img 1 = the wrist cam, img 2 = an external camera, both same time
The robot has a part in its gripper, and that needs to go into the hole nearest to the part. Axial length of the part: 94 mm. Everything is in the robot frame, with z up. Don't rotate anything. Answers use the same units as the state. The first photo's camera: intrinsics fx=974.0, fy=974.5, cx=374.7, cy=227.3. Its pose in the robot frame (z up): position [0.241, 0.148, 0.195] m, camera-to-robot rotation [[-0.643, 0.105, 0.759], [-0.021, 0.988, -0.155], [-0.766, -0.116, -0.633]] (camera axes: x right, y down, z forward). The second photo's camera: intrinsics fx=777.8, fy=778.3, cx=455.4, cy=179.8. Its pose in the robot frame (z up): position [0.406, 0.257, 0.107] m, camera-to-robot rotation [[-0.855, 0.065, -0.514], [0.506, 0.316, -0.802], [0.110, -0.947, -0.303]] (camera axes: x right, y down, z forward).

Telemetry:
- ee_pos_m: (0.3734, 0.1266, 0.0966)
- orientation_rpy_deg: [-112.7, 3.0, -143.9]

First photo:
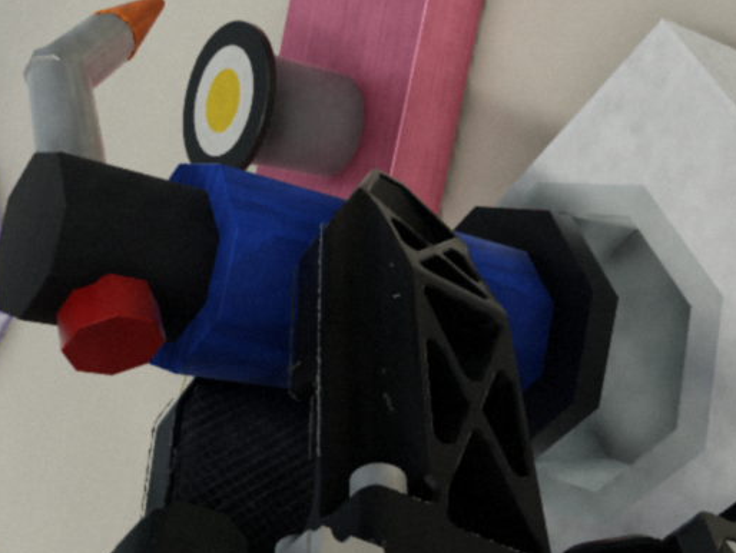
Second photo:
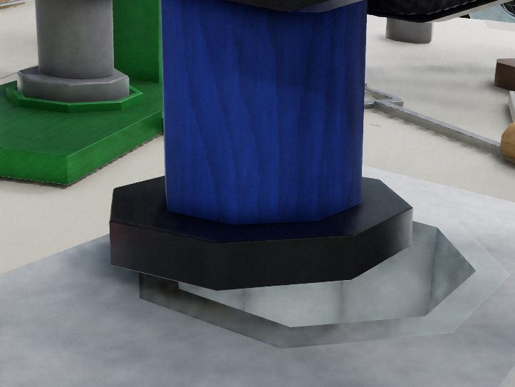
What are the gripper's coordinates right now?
(0.3734, 0.1266, 0.0966)
